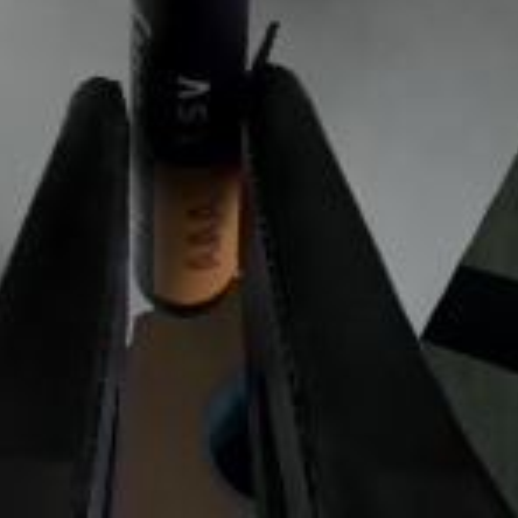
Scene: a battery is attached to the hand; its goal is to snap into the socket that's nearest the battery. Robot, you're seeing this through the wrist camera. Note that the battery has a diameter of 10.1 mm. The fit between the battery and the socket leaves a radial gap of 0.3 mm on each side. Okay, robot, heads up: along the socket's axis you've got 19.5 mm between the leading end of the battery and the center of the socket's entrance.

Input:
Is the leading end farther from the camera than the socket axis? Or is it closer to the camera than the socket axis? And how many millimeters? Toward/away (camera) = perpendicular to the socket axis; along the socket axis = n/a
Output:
farther, 3.1 mm
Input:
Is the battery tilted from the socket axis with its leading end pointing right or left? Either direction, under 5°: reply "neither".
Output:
neither
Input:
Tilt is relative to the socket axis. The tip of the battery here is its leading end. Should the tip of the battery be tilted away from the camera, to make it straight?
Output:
Yes
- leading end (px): (184, 271)
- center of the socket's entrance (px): (261, 434)
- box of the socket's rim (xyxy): [207, 372, 315, 501]
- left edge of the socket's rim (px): (207, 427)
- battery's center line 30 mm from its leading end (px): (188, 42)
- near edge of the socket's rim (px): (261, 501)
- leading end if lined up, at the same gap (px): (268, 316)
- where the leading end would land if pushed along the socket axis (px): (182, 388)
